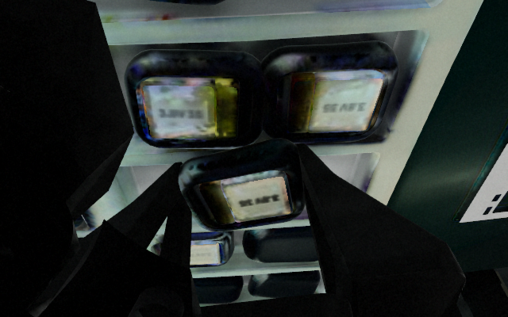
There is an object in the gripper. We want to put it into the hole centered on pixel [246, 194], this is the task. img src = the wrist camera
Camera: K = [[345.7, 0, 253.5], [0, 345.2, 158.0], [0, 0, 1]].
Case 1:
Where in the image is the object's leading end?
[242, 176]
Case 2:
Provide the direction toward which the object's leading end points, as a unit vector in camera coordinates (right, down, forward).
[-0.05, -0.71, 0.71]
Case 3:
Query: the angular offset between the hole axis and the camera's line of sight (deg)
53
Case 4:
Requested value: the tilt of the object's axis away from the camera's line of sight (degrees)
48
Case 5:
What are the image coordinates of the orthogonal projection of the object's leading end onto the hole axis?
[247, 206]
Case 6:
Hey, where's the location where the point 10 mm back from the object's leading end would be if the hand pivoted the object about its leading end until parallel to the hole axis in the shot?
[243, 195]
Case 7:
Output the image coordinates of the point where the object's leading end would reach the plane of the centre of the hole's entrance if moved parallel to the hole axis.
[242, 164]
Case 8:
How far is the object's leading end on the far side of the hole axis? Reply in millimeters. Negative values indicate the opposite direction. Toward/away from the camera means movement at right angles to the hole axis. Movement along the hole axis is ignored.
-21.9
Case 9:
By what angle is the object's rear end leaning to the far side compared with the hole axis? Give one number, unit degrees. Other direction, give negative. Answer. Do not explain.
-2
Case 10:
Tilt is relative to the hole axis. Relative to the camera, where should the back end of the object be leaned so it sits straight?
Away from the camera
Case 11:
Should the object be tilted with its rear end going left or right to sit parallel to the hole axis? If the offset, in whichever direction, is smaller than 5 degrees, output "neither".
neither
